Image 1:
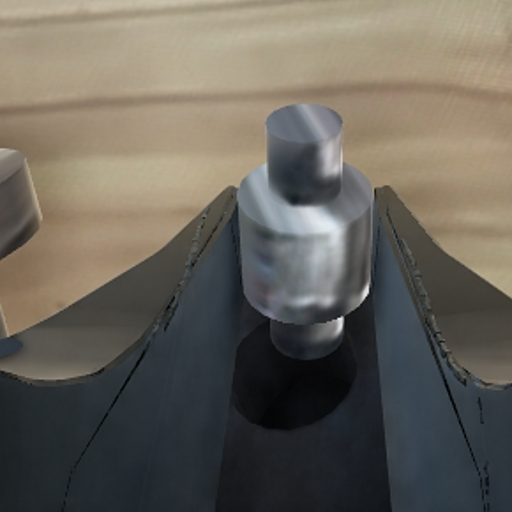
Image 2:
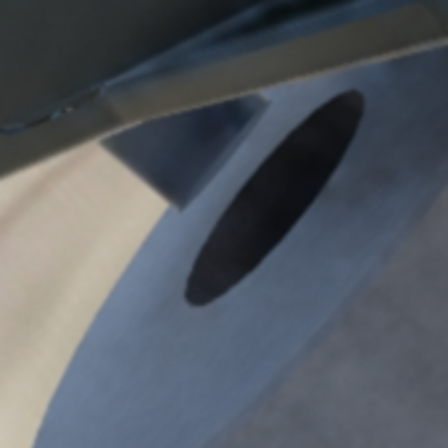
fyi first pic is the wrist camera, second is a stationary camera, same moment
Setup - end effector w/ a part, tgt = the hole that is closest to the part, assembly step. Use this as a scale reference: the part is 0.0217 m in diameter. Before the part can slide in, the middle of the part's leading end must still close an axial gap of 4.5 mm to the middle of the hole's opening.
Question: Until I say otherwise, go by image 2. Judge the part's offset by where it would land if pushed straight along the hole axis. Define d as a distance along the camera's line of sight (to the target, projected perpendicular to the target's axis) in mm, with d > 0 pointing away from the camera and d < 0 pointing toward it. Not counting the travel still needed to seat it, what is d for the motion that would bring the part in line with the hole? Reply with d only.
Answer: -5

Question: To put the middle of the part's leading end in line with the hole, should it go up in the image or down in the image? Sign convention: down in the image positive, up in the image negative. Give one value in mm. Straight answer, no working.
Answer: 0

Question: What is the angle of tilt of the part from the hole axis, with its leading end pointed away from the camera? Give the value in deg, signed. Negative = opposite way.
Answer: -16

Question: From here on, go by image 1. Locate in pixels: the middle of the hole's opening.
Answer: (291, 367)

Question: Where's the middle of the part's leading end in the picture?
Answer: (307, 332)

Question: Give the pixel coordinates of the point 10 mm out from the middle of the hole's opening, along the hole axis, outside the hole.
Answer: (279, 334)

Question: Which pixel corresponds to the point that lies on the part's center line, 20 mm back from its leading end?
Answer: (305, 242)

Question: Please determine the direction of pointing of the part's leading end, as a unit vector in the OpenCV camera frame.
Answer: [0.00, 0.88, 0.47]

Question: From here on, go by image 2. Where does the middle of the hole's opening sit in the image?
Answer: (272, 196)

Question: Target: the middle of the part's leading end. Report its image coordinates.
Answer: (225, 156)

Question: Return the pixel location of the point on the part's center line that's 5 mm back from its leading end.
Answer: (181, 120)

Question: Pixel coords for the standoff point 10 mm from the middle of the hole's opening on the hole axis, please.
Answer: (184, 125)

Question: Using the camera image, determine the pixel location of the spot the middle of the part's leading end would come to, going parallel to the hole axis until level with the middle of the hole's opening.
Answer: (263, 187)

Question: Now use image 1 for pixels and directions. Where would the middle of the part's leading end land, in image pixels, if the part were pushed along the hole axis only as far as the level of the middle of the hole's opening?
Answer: (312, 347)

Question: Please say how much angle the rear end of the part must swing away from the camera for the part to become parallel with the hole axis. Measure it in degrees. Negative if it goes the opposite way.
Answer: -7

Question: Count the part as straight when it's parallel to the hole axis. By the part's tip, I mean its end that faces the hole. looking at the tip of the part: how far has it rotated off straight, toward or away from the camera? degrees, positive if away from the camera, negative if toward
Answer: -7°
